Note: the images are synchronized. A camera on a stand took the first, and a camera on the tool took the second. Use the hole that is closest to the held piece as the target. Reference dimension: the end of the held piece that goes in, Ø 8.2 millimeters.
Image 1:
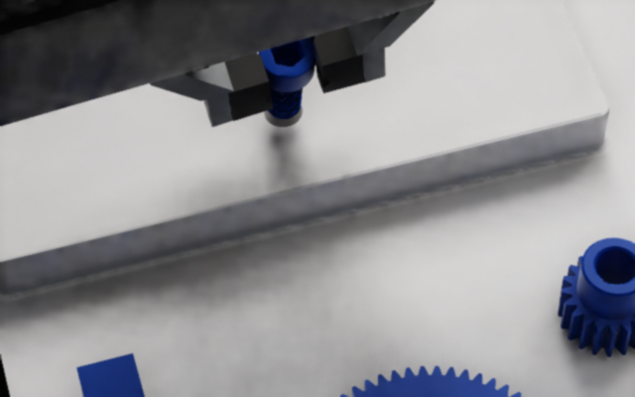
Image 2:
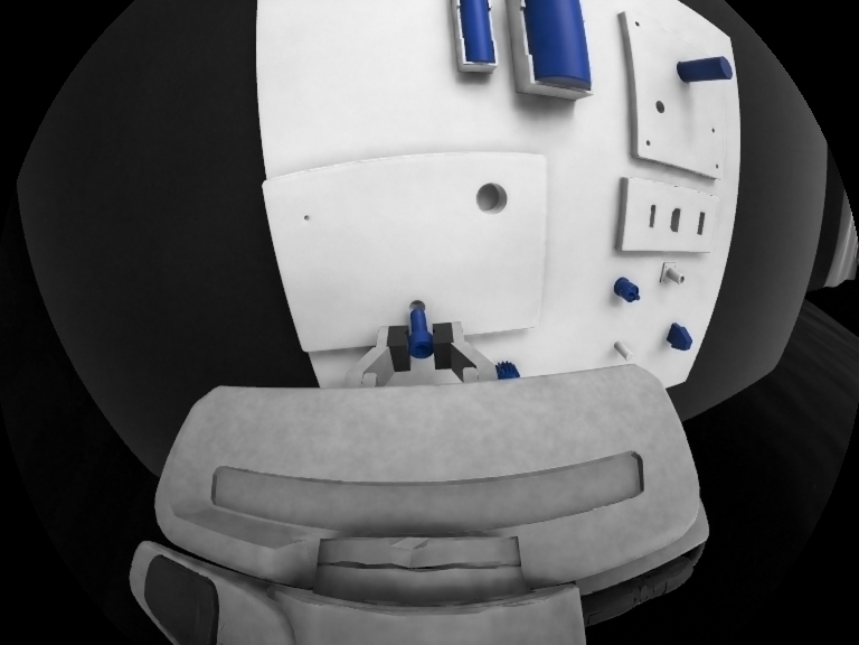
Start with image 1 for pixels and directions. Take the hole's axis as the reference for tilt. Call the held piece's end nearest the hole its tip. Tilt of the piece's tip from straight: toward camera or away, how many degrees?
Away, 12°
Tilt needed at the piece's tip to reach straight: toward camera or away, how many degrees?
Toward, 12°
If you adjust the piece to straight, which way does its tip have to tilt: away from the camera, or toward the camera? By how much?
Toward the camera, 12 degrees
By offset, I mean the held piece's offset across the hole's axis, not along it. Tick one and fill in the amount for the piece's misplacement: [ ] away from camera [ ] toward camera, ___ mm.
Toward camera, 1.6 mm
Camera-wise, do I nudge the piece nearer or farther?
farther
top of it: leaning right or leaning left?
right
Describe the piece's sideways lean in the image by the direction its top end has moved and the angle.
Right, 3°
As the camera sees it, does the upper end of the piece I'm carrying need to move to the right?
No
